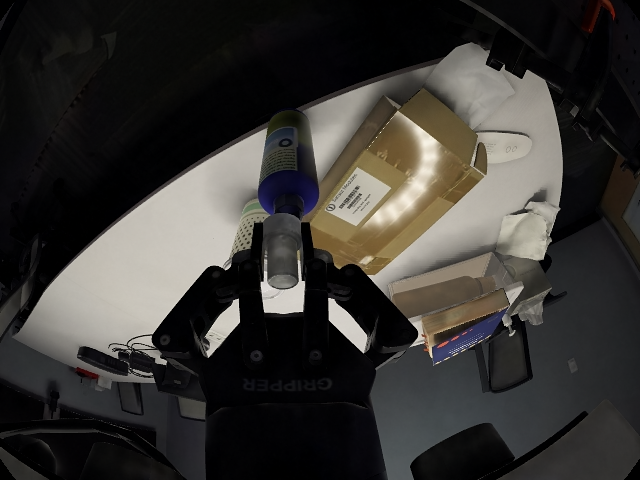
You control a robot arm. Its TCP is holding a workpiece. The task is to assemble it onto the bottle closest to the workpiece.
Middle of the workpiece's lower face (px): (281, 227)
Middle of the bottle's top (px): (288, 215)
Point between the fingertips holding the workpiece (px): (281, 231)
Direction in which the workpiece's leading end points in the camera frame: [-0.10, -0.76, 0.64]
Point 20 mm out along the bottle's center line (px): (289, 235)
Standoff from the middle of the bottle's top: 14.7 mm
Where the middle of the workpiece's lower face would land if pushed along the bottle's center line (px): (281, 212)
